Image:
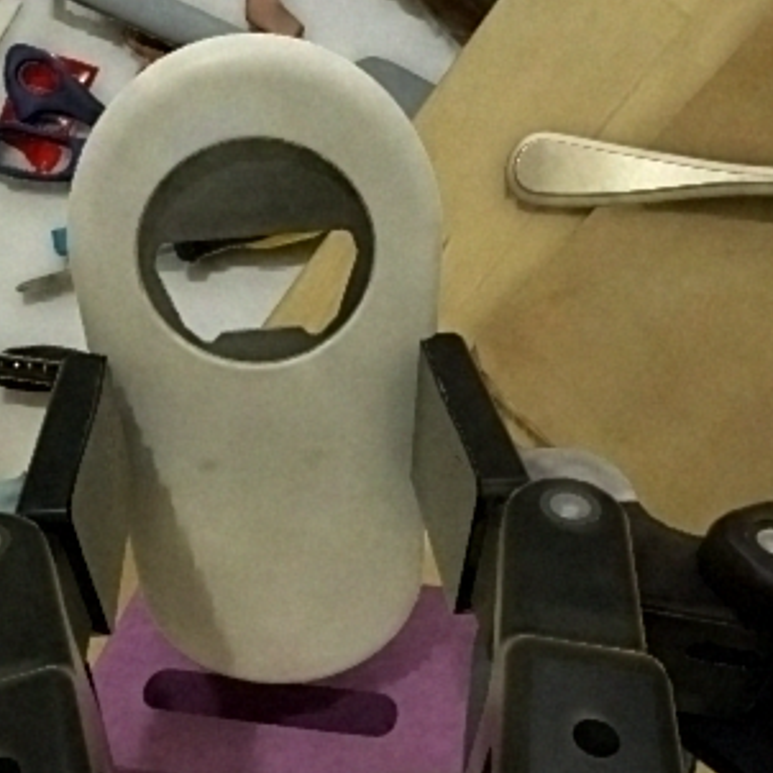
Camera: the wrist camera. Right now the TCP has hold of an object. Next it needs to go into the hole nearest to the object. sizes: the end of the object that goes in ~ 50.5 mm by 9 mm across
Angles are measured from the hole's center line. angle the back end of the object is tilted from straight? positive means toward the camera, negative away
-2°
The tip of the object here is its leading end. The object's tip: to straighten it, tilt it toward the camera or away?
Away, by 2°.
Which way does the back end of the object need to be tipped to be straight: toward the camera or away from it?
The back end needs to be tipped toward the camera.
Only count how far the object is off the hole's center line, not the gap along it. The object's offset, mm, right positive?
5.0 mm
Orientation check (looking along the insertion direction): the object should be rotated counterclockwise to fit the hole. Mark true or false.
False
